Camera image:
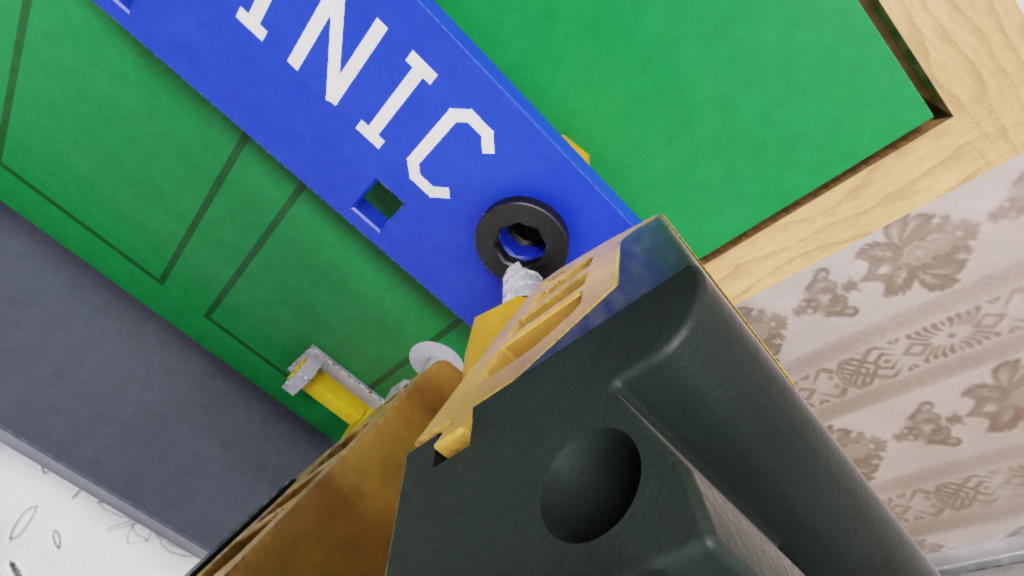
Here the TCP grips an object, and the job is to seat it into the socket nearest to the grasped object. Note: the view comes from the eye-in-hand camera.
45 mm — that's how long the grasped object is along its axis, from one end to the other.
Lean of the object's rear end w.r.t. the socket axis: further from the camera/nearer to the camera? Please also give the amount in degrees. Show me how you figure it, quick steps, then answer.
Leading end at (522, 277)
10 mm back along its center line: (523, 298)
If it were straight, that would be at (513, 300)
The difference has a component of 4.6 px nearer to the camera
At about 3.28 px/mm, that's 4.6 / 3.28 = 1.4 mm
Its rear end leans asin(1.4 / 10) = 8° that way, so its leading end points further from the camera
Answer: Nearer, 8°
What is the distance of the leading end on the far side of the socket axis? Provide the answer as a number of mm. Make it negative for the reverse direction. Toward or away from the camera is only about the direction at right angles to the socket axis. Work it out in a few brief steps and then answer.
Leading end at (522, 277), socket at (520, 246)
Gap along the axis ≈ 2.3 mm
Pushed straight in, it lands at (524, 272)
Its miss has a component of 22.4 px further from the camera
Scale that way ≈ 3.26 px/mm
Offset = 22.4 / 3.26 = 6.9 mm
Answer: +6.9
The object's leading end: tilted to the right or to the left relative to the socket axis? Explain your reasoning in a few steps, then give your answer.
Leading end at (522, 277)
10 mm back along its center line: (523, 298)
If it were straight, that would be at (513, 300)
The difference has a component of 8.8 px to the right
At about 4.19 px/mm, that's 8.8 / 4.19 = 2.1 mm
Its rear end leans asin(2.1 / 10) = 12° that way, so its leading end points to the left
Answer: Left
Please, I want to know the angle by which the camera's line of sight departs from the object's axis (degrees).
31°
